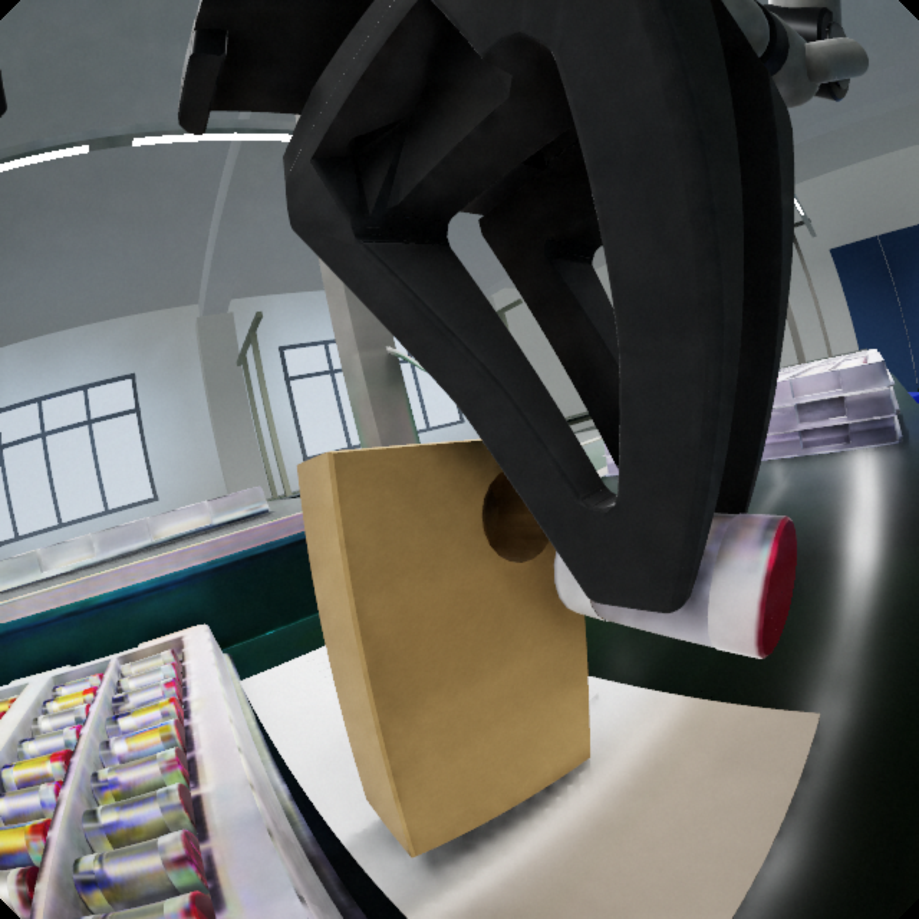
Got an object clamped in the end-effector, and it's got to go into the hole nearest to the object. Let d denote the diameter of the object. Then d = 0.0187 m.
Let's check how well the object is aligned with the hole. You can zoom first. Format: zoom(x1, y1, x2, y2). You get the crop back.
zoom(430, 370, 850, 790)
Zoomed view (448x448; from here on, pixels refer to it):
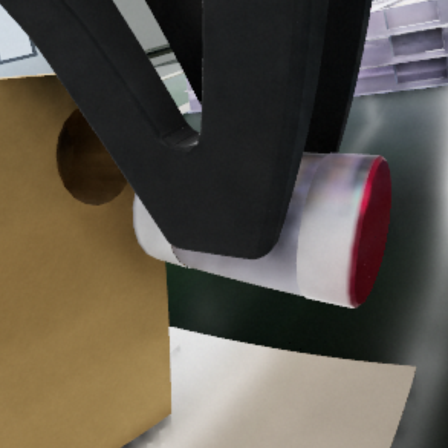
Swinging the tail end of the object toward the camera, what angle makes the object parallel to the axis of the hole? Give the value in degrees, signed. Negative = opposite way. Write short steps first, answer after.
If it were straight, the object would be seen about 50° from end-on
It's seen about 53° from end-on
Its tail end leans 53 - 50 = 3° away from the camera, so its leading end points toward the camera
So: 3
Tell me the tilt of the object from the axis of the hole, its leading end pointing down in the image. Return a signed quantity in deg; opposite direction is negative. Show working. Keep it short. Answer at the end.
Leading end at (169, 201)
30 mm back along its center line: (348, 229)
If it were straight, that would be at (347, 212)
The difference has a component of 18.0 px down in the image
At about 8.06 px/mm, that's 18.0 / 8.06 = 2.2 mm
Its tail end leans asin(2.2 / 30) = 4° that way, so its leading end points up in the image
So: -4
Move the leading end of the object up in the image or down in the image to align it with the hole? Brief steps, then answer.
Leading end at (169, 201), hole at (98, 153)
Gap along the axis ≈ 17.2 mm
Pushed straight in, it lands at (100, 194)
Its miss has a component of 40.4 px down in the image
Scale that way ≈ 5.31 px/mm
Offset = 40.4 / 5.31 = 7.6 mm
So: up
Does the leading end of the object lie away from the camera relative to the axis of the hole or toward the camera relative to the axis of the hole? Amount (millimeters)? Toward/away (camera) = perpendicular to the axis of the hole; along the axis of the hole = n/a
away, 1.2 mm
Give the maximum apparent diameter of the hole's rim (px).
103 px
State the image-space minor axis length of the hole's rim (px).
78 px
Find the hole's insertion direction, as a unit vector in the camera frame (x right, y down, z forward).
[-0.54, 0.10, 0.84]
